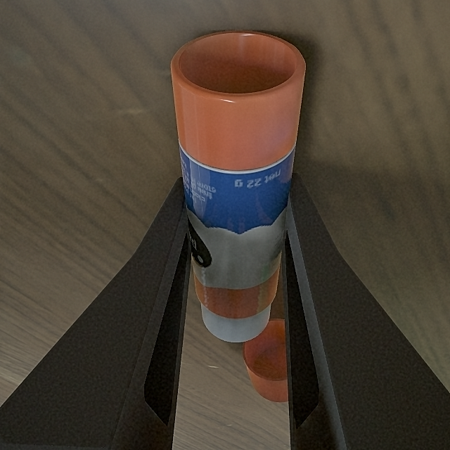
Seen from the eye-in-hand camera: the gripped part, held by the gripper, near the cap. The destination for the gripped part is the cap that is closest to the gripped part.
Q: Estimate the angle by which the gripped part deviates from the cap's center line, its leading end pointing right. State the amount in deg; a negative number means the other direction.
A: -8

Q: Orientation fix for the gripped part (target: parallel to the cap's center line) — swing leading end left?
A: No

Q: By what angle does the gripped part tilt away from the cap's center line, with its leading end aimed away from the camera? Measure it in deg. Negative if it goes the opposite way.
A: +1

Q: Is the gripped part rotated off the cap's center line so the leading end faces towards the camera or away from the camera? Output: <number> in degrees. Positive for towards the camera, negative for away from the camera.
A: -1

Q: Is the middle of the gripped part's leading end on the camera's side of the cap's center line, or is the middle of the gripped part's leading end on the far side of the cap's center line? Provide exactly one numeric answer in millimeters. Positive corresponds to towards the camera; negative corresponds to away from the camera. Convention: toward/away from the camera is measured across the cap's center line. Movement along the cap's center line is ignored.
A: -1.9

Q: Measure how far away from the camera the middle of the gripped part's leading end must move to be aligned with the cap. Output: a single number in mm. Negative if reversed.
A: -1.9

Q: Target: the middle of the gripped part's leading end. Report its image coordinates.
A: [235, 311]

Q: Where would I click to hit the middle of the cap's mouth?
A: [275, 348]

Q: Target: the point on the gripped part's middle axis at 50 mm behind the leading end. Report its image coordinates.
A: [236, 217]

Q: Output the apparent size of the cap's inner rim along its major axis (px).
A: 63 px

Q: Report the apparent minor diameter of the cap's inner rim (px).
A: 58 px

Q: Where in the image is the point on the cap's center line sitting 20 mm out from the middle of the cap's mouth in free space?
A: [271, 324]

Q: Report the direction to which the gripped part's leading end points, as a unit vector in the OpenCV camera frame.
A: [0.01, 0.66, 0.75]

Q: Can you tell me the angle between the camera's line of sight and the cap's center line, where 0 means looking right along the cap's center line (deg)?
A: 26°

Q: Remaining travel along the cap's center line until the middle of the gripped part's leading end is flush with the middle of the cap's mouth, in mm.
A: 31.0 mm

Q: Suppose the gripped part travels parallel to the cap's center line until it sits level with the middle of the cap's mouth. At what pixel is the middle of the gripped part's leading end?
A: [246, 350]

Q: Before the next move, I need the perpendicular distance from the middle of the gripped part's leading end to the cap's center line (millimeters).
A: 11.8 mm
